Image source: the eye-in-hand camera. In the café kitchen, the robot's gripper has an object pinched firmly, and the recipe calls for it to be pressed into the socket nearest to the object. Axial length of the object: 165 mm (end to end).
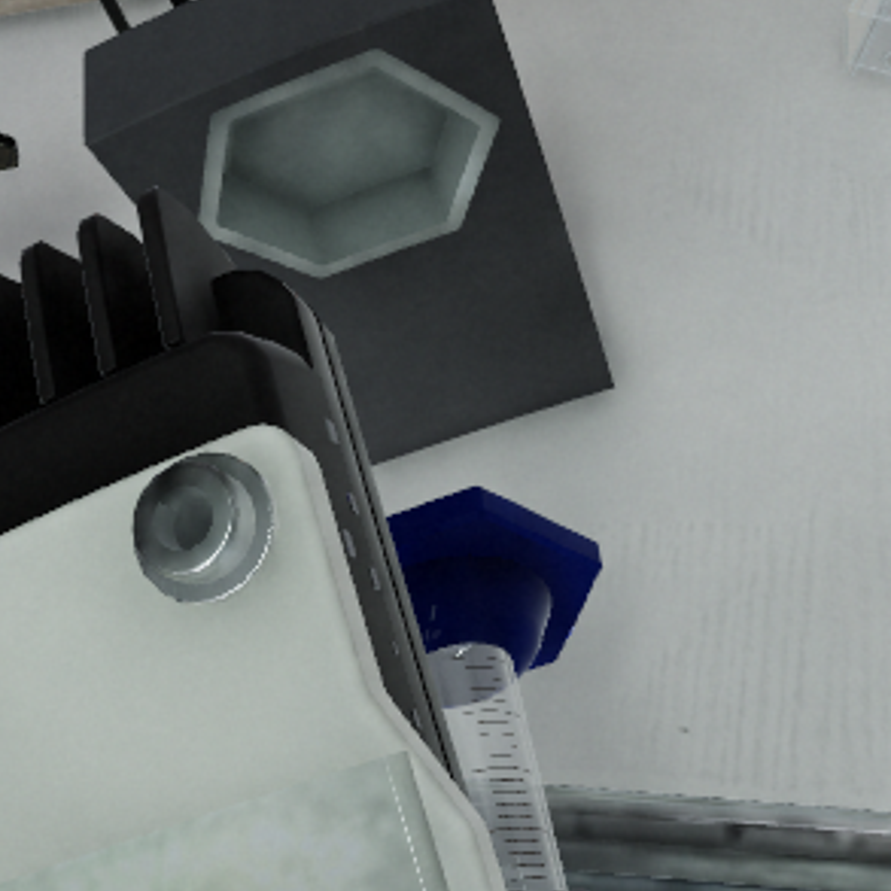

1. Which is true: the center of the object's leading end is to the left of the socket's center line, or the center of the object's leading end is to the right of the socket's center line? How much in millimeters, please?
0 mm
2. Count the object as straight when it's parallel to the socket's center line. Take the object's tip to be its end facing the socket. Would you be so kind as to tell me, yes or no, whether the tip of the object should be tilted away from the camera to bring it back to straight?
No
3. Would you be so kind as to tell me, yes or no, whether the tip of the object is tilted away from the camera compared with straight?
Yes
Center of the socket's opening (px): (345, 173)
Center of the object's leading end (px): (441, 595)
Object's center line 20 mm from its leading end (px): (461, 688)
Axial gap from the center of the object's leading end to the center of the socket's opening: 109 mm
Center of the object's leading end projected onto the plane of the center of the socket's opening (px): (346, 172)
